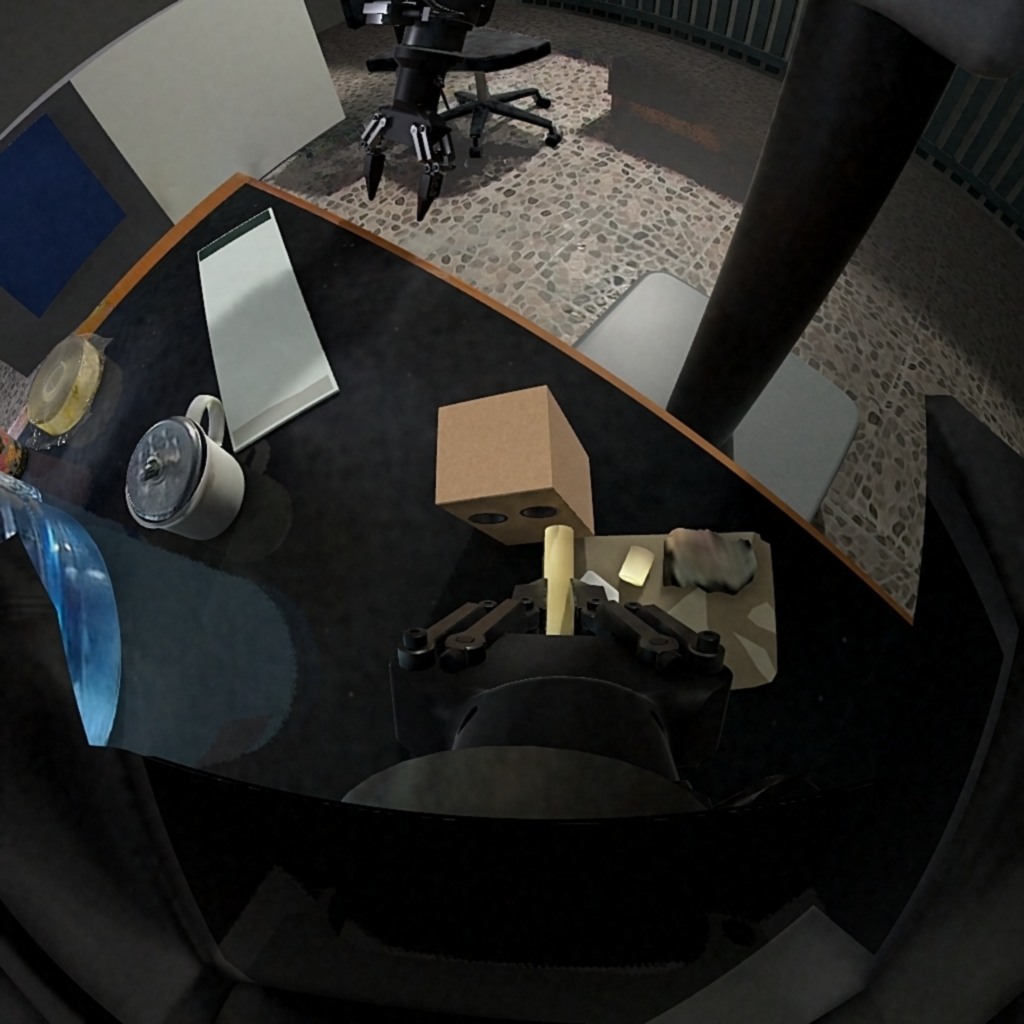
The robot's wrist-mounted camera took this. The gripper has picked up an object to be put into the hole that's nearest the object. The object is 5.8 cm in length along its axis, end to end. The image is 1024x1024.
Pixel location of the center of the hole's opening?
(540, 512)
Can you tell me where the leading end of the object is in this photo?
(559, 530)
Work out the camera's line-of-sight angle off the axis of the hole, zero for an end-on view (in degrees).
73
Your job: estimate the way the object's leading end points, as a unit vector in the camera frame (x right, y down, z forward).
[0.04, -0.91, 0.40]
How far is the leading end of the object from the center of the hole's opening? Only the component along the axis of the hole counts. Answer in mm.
10 mm
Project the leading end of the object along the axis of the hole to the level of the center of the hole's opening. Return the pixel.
(558, 511)
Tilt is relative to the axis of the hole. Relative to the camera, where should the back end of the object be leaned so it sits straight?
Away from the camera
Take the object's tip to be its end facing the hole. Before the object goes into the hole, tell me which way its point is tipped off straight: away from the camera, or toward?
Away
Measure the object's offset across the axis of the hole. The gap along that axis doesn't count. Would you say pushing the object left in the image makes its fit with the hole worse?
No
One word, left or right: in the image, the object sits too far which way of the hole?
right
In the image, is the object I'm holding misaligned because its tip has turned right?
Yes
